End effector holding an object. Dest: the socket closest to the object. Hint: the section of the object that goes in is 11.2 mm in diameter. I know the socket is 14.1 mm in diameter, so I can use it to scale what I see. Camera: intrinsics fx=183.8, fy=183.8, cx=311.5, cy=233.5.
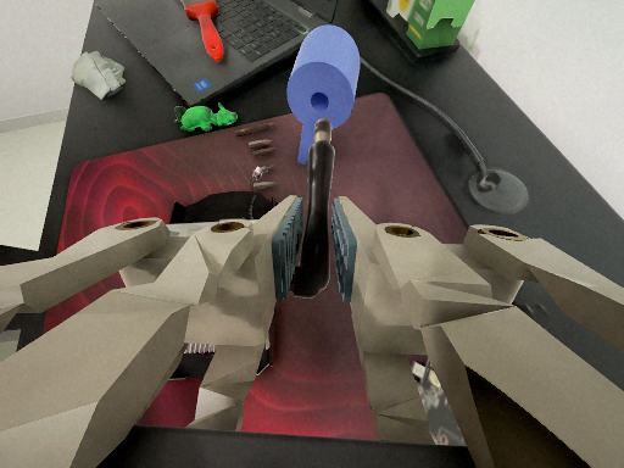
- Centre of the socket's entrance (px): [319, 101]
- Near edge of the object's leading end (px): [325, 117]
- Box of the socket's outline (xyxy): [310, 92, 328, 110]
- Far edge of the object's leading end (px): [321, 131]
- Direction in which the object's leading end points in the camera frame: [0.08, -0.93, 0.35]
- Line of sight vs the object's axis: 39°
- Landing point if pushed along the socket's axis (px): [331, 91]
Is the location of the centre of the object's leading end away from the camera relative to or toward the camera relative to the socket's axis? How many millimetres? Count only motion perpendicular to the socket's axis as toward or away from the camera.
Toward, 10.0 mm
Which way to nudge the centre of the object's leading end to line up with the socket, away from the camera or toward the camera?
Away
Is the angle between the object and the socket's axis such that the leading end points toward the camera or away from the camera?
Away
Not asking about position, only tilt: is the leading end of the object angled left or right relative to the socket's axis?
Left
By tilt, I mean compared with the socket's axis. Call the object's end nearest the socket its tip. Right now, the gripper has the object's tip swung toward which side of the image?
Left
